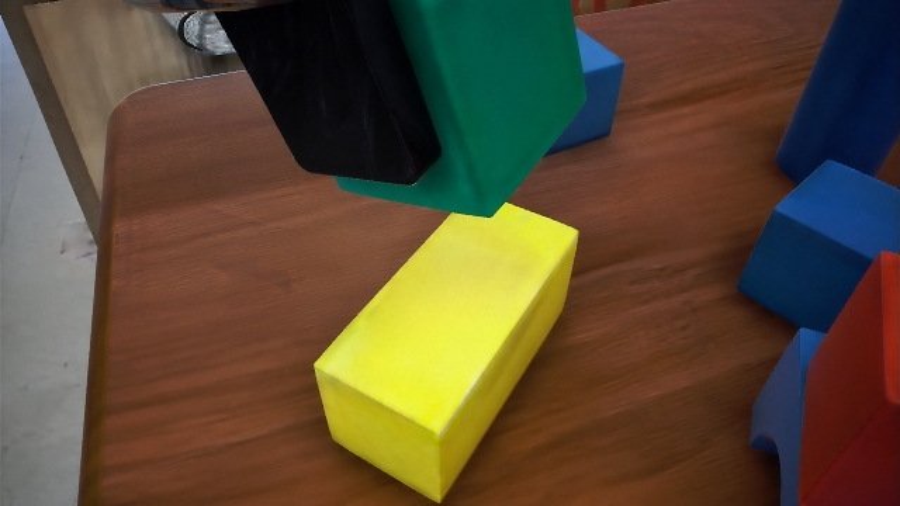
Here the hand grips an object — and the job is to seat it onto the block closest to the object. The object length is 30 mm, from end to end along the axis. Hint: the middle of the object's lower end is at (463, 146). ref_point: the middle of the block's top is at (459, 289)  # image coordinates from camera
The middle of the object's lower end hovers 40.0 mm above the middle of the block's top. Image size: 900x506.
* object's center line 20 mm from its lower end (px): (422, 22)
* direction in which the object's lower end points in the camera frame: [0.29, 0.73, 0.62]
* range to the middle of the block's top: 13.0 cm
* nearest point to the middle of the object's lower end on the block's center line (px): (460, 123)
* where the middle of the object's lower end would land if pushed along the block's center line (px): (461, 314)
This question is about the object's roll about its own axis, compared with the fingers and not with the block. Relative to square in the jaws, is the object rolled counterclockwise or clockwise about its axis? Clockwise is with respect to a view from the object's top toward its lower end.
clockwise
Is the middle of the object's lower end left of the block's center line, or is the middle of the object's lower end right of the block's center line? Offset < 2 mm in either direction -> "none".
none
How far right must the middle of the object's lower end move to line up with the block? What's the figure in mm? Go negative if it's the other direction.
-1
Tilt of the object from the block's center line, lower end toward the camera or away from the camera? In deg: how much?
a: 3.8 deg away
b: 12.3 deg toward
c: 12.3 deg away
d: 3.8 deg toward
d
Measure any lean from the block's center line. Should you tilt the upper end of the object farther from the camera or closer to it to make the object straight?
closer
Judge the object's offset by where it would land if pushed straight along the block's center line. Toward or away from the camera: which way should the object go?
Away from the camera
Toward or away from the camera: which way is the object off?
Toward the camera
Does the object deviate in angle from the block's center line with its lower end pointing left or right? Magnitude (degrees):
right, 16.7 deg
